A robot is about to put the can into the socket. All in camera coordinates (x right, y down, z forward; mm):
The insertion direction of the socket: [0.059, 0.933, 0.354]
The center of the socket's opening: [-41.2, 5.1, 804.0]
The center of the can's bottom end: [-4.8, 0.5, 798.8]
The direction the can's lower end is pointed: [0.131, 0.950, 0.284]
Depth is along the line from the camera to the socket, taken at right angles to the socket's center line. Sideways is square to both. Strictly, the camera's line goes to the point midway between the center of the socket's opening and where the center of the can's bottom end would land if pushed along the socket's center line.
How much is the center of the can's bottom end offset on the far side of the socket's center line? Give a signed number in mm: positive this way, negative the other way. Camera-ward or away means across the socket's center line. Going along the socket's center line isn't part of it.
-5.2
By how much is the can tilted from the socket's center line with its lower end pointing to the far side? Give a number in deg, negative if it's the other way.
-4
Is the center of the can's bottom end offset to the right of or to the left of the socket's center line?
Right
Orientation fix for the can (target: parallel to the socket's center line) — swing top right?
Yes
